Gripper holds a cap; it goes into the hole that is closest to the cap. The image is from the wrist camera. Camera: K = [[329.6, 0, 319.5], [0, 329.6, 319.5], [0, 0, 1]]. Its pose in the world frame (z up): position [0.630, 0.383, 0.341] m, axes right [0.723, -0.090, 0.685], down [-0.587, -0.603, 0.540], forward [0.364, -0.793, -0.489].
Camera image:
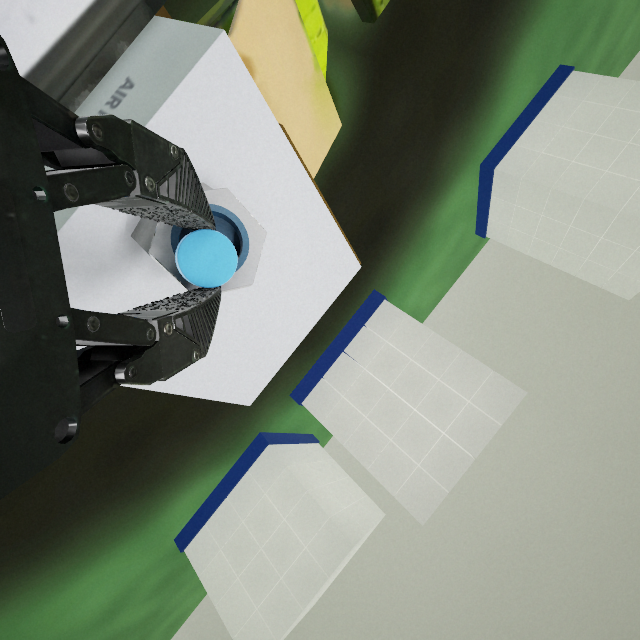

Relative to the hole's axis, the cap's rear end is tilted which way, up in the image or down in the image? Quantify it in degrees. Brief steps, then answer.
Leading end at [205, 259]
10 mm back along its center line: [207, 259]
If it were straight, that would be at [206, 256]
The difference has a component of 2.7 px down in the image
At about 1.75 px/mm, that's 2.7 / 1.75 = 1.5 mm
Its rear end leans asin(1.5 / 10) = 9° that way, so its leading end points up in the image
=> 9° down

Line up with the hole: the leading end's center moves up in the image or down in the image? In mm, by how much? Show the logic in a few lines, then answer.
Leading end at [205, 259], hole at [211, 241]
Gap along the axis ≈ 9.9 mm
Pushed straight in, it lands at [204, 261]
Its miss has a component of 20.9 px down in the image
Scale that way ≈ 1.59 px/mm
Offset = 20.9 / 1.59 = 13.1 mm
=> 13.1 mm up

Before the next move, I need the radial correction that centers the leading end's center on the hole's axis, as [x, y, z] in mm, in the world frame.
[11.0, 6.4, -5.3]

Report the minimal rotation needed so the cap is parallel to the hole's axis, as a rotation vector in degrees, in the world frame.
[-9, 2, -2]

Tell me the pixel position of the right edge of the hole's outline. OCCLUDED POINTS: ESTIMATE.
[242, 244]

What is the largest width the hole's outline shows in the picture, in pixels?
66

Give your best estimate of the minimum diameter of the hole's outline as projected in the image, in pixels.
60

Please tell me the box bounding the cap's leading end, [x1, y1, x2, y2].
[175, 230, 233, 287]

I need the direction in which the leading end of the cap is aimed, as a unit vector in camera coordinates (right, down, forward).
[-0.42, -0.16, 0.90]
